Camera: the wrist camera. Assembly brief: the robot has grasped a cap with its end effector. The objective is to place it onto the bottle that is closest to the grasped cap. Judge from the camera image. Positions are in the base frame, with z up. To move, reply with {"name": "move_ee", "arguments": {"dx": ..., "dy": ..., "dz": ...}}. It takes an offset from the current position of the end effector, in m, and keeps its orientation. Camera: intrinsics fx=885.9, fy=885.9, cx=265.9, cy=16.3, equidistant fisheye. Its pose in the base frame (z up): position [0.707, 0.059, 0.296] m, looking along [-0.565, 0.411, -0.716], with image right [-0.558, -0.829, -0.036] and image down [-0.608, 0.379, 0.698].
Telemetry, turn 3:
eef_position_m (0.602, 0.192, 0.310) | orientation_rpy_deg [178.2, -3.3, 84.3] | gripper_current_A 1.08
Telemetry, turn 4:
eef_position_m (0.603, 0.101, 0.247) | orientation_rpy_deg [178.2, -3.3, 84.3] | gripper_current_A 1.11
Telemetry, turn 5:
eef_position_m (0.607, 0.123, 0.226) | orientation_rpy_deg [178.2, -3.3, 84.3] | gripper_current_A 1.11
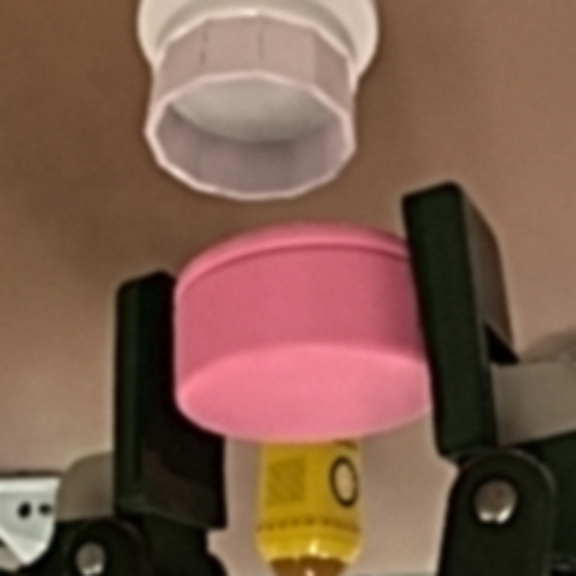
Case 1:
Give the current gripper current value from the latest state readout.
1.11 A
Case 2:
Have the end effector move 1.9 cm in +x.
{"name": "move_ee", "arguments": {"dx": 0.019, "dy": 0.000, "dz": 0.000}}
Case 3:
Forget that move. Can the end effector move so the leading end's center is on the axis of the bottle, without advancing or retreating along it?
{"name": "move_ee", "arguments": {"dx": 0.011, "dy": 0.004, "dz": 0.000}}
